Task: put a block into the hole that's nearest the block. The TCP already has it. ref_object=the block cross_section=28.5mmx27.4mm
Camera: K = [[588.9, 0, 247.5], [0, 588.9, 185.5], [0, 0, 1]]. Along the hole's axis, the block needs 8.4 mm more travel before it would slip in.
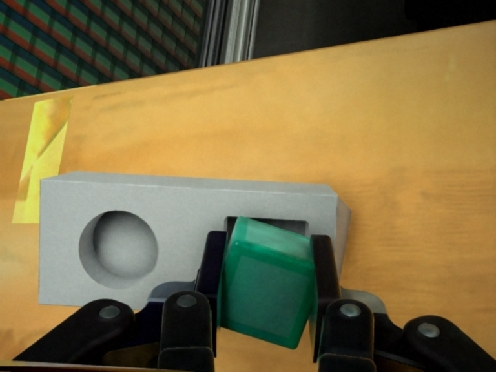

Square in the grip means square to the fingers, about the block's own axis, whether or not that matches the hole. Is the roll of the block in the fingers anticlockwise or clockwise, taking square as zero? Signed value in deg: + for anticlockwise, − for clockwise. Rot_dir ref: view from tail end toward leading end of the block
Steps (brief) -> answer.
Across its leading end, its midline runs from [226, 250] to [305, 276]
Square in the fingers, that would run from [224, 261] to [307, 266]
So it's rolled about 15° clockwise
Final answer: -15
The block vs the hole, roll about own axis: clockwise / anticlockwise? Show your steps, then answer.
Across its leading end, its midline runs from [226, 250] to [305, 276]
Matched to the hole, that would run from [224, 261] to [307, 266]
So it's rolled about 15° clockwise
Final answer: Clockwise
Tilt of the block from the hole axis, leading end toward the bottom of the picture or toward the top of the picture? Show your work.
Leading end at [265, 263]
20 mm back along its center line: [265, 285]
If it were straight, that would be at [265, 278]
The difference has a component of 6.7 px toward the bottom of the picture
At about 3.18 px/mm, that's 6.7 / 3.18 = 2.1 mm
Its tail end leans asin(2.1 / 20) = 6° that way, so its leading end points toward the top of the picture
Final answer: Up
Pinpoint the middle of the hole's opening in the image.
[264, 258]
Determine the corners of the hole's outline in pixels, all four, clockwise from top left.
[224, 215], [309, 220], [304, 300], [220, 295]
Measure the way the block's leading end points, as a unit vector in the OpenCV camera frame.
[0.03, -0.21, 0.98]
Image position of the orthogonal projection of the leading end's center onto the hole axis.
[264, 263]
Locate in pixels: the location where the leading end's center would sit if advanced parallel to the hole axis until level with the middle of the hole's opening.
[266, 258]
